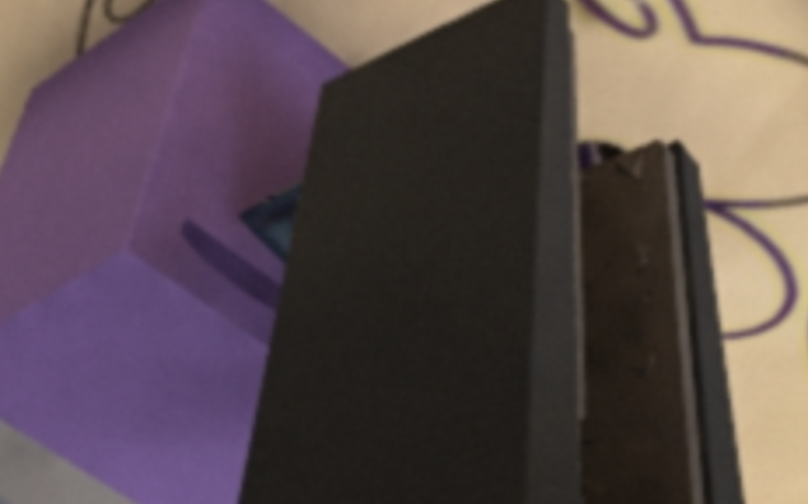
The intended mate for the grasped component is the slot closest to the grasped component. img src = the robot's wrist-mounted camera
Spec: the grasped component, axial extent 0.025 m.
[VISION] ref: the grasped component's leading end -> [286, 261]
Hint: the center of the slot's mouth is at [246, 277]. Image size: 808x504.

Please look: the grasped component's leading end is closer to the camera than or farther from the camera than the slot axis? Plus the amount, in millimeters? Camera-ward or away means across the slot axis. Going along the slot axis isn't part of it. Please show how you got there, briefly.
Leading end at [286, 261], slot at [246, 277]
Gap along the axis ≈ 1.2 mm
Pushed straight in, it lands at [278, 265]
Its miss has a component of 33.9 px farther from the camera
Scale that way ≈ 6.57 px/mm
Offset = 33.9 / 6.57 = 5.2 mm
So: 5.2 mm farther

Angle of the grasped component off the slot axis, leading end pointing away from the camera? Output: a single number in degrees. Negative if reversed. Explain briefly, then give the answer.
Leading end at [286, 261]
10 mm back along its center line: [364, 219]
If it were straight, that would be at [353, 225]
The difference has a component of 13.9 px farther from the camera
At about 6.19 px/mm, that's 13.9 / 6.19 = 2.2 mm
Its back end leans asin(2.2 / 10) = 13° that way, so its leading end points closer to the camera
So: -13
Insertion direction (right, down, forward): [-0.70, 0.46, 0.55]
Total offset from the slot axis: 5.2 mm
